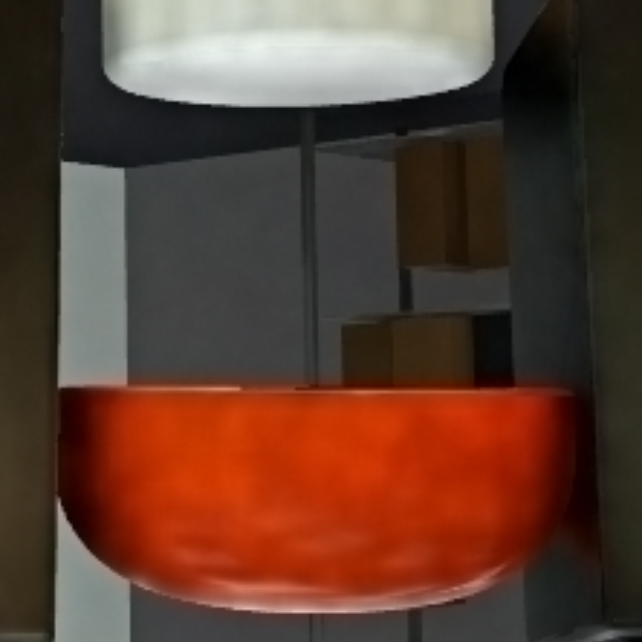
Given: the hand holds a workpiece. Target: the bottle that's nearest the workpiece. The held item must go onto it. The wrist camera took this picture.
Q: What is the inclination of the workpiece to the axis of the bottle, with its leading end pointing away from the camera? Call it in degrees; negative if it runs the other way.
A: -2
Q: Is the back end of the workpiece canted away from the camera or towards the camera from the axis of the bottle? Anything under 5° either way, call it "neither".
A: neither
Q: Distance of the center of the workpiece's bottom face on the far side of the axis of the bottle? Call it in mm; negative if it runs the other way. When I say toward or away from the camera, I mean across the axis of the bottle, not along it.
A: 2.8
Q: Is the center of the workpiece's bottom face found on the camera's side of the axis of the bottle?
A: No
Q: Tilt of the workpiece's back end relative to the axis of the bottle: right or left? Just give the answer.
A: Left
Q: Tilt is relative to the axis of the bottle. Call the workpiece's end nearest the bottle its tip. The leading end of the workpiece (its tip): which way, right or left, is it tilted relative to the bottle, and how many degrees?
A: Right, 2°
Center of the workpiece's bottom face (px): [313, 387]
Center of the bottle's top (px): [299, 79]
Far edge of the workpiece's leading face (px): [313, 386]
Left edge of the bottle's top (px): [102, 84]
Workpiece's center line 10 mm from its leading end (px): [313, 567]
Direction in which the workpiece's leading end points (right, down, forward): [0.00, -0.99, 0.10]
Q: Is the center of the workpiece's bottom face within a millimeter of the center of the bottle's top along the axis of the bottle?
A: No
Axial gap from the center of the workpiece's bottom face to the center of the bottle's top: 17.2 mm
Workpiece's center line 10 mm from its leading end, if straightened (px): [318, 567]
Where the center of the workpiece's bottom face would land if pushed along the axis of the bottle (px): [306, 87]
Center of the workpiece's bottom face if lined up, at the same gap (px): [306, 386]
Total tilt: 2°
